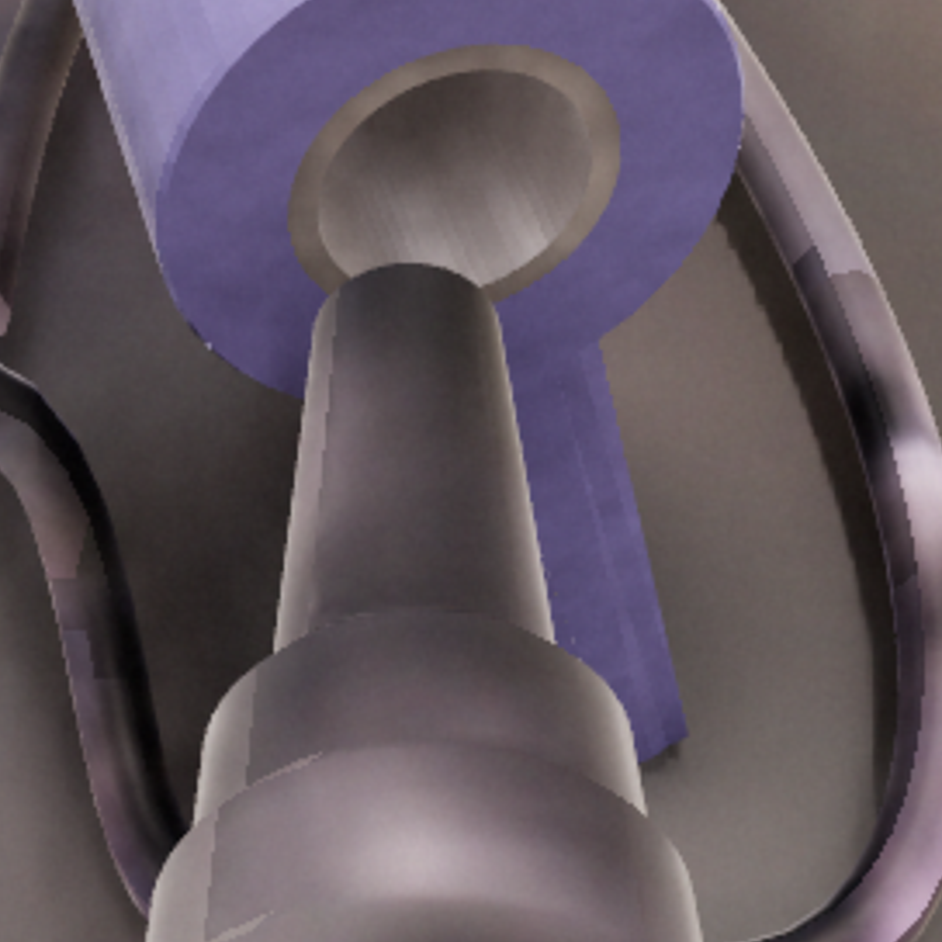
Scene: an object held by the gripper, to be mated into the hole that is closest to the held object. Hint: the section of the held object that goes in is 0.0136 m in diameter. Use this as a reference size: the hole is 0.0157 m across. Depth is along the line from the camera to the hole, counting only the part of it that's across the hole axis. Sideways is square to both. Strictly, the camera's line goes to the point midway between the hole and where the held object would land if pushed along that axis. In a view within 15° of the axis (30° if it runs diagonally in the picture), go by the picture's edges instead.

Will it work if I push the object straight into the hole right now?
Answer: Not yet. Swing the object's back end 13 degrees right and 6 degrees to the far side, pivoting on its leading end. Move the object 0.55 cm right. Then guide it straight in.
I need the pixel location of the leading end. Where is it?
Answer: (406, 333)
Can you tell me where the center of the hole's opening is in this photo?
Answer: (455, 188)
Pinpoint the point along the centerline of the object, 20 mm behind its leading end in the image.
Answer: (412, 610)
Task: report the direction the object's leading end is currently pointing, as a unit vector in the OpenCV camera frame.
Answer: [0.04, -0.77, 0.64]
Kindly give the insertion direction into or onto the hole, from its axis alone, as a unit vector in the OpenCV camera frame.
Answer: [-0.21, -0.75, 0.63]
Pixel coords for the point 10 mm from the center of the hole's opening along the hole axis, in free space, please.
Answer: (507, 307)
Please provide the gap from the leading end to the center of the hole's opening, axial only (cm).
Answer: 0.87
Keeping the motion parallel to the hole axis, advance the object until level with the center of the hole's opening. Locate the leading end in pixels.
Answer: (364, 229)
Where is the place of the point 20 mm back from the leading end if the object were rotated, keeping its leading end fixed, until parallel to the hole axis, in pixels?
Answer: (514, 605)
